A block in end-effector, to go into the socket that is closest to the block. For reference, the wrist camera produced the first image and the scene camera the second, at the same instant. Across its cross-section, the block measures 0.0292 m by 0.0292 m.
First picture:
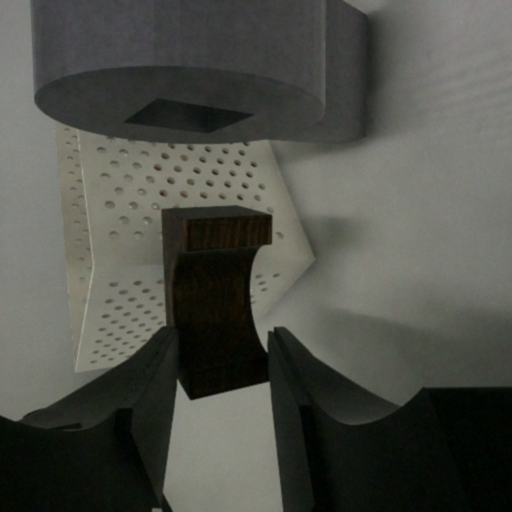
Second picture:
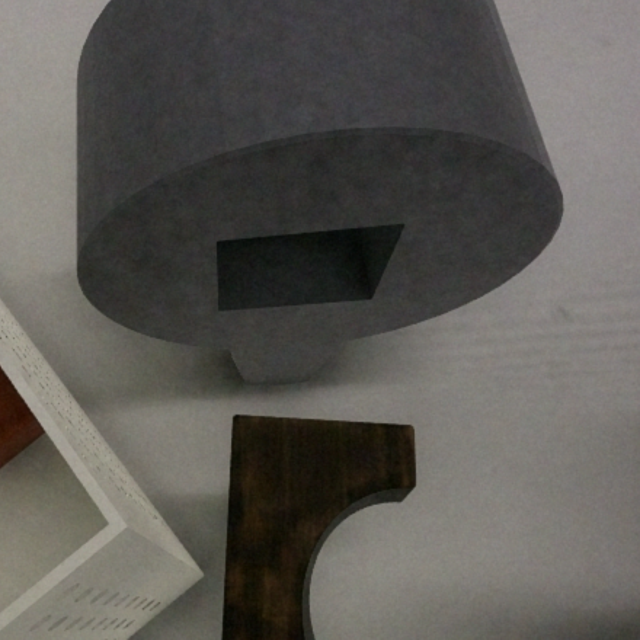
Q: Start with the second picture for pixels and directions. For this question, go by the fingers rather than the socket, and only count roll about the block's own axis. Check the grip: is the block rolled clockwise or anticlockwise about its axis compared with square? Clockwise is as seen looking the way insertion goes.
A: clockwise
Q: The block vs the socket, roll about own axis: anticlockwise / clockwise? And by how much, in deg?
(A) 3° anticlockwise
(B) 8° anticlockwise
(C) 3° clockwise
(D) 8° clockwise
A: B
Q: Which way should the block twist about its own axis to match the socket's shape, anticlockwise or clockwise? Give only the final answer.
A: clockwise
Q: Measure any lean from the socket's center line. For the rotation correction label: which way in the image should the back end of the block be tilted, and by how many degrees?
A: Right, 9°
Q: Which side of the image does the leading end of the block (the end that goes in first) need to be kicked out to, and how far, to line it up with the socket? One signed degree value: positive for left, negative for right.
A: 9°
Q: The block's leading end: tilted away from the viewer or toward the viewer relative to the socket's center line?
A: toward
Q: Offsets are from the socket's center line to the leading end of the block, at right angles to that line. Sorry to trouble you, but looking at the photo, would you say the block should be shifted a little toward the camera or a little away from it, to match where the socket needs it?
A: toward
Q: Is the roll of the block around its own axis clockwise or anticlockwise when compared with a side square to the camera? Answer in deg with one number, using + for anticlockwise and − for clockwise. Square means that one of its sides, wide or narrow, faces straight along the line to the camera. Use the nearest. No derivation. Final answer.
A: 1
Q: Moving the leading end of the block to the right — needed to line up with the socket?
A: yes
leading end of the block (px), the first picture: x=214, y=211
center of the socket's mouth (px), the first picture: x=187, y=118
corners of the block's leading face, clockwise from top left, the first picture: x=160, y=208, x=237, y=204, x=273, y=214, x=184, y=219
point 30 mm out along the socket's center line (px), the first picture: x=188, y=212
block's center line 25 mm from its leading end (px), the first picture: x=215, y=283
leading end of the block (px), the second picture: x=321, y=433
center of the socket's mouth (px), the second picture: x=300, y=272
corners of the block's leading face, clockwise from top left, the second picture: x=232, y=413, x=414, y=424, x=401, y=450, x=251, y=440
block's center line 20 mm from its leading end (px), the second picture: x=320, y=546
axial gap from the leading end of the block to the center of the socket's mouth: 29.3 mm
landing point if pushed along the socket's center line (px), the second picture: x=300, y=291
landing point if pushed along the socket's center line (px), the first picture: x=213, y=121
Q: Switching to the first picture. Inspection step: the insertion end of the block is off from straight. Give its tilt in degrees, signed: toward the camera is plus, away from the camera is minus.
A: 9°
